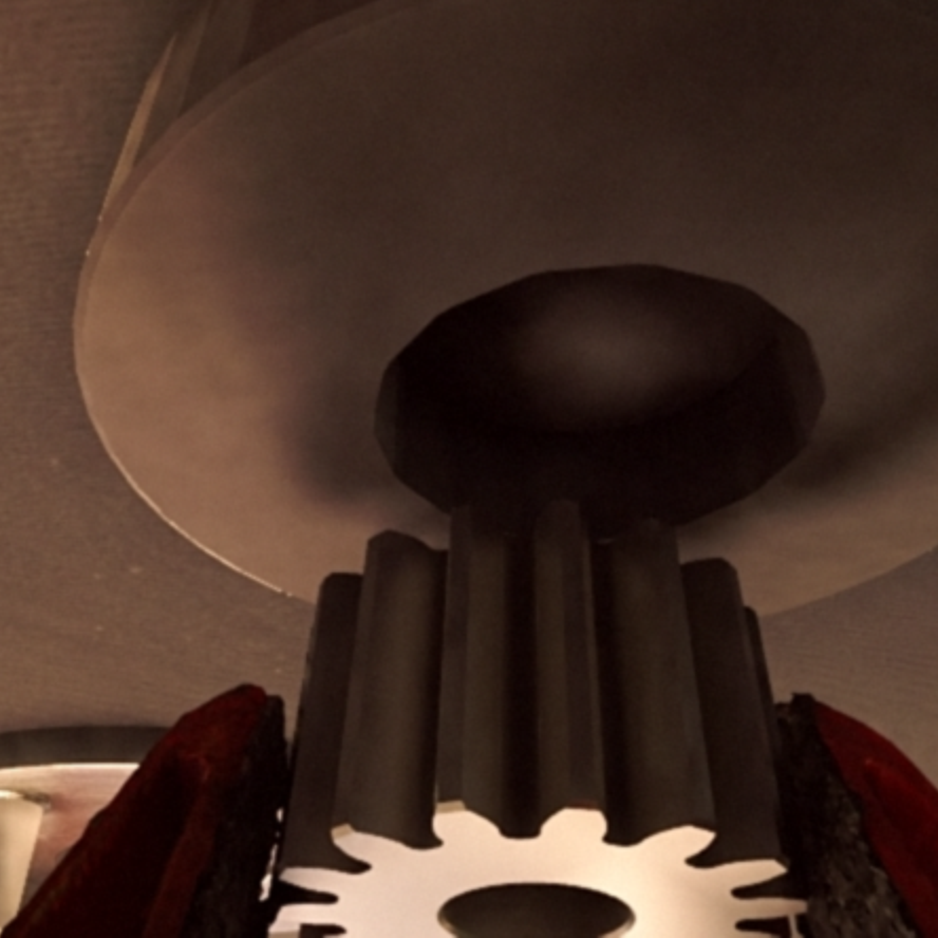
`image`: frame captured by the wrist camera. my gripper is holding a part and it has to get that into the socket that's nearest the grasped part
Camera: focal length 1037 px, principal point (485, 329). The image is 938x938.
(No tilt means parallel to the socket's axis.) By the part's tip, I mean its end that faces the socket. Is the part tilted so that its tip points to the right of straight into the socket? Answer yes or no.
yes
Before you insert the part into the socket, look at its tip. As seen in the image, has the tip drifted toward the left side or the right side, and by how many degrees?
The right side, 2 degrees
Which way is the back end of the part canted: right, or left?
It's canted left.
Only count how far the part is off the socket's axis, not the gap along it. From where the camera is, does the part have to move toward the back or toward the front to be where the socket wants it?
front
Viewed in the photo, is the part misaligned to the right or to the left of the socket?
Left
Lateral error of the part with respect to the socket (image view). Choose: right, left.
Left
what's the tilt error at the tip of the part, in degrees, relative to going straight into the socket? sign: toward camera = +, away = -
-5°
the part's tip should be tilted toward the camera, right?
yes
